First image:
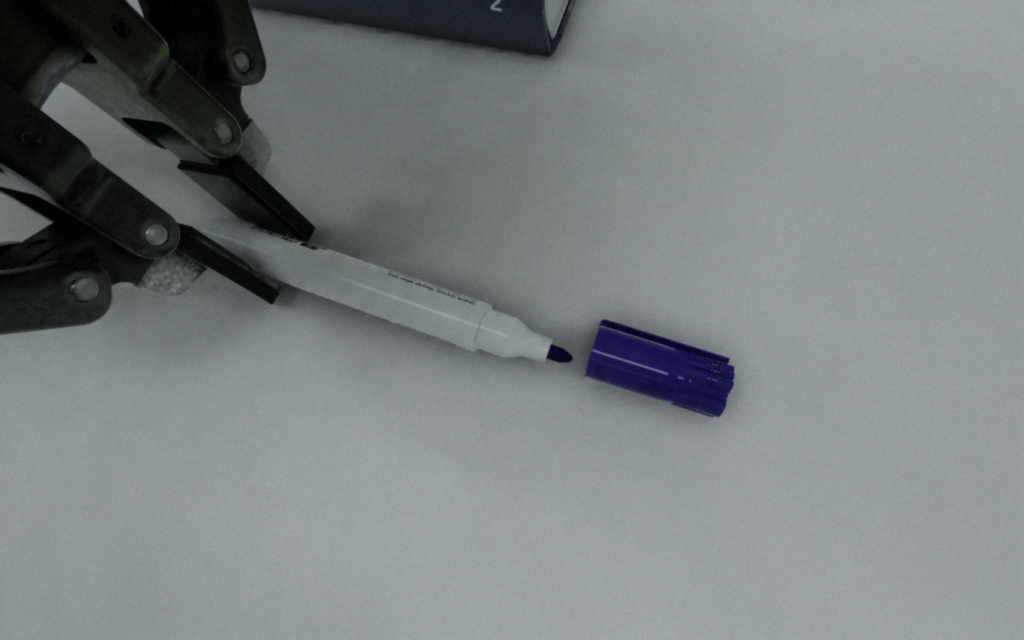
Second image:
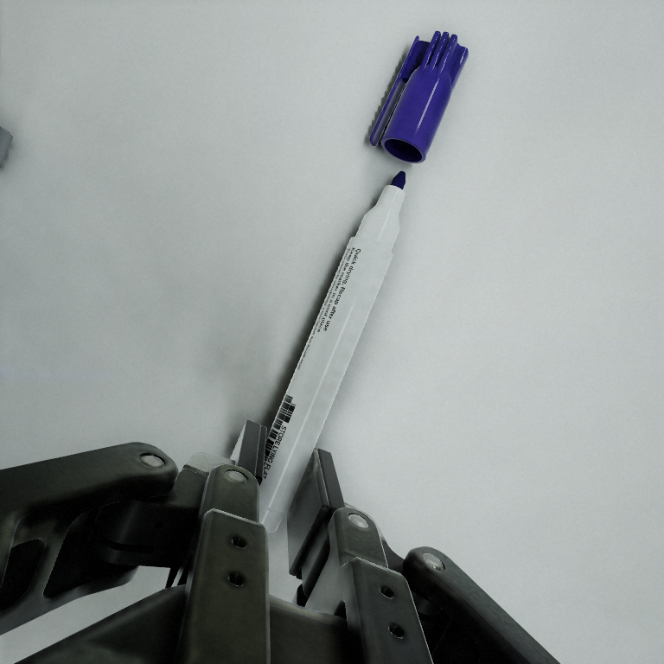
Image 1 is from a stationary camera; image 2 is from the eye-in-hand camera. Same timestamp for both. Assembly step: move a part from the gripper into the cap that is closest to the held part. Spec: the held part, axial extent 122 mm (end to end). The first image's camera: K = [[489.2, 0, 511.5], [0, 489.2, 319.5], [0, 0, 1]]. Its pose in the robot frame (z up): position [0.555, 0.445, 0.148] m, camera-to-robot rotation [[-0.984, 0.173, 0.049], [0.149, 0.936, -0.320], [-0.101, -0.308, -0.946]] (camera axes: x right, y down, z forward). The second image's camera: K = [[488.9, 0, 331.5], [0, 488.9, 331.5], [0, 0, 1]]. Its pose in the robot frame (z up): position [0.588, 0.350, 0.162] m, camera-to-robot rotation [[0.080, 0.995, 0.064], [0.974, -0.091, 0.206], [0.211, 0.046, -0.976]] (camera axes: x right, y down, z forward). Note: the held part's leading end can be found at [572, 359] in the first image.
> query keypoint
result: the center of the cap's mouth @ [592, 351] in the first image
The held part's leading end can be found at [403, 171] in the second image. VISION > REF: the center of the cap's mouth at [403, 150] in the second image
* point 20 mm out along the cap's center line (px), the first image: [527, 330]
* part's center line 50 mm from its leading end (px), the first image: [417, 305]
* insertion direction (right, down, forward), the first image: [0.94, 0.29, -0.20]
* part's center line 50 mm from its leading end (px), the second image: [346, 307]
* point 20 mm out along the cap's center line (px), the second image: [379, 206]
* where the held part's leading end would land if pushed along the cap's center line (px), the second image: [408, 158]
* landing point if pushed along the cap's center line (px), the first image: [588, 364]
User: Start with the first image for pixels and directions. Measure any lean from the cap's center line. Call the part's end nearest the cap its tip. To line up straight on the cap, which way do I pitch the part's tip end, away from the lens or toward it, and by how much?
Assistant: Toward the lens, 5°
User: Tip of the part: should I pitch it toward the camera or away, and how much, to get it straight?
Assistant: Toward, 5°
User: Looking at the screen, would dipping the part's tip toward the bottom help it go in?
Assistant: No
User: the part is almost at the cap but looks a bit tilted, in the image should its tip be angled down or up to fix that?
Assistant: its tip should be angled up.
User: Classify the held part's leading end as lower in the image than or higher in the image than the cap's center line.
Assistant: lower
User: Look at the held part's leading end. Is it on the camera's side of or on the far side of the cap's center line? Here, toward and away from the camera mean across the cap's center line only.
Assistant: far side
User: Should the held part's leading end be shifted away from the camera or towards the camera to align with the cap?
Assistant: towards
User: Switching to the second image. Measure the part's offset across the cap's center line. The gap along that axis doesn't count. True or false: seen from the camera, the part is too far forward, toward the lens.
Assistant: False
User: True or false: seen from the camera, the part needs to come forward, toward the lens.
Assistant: True
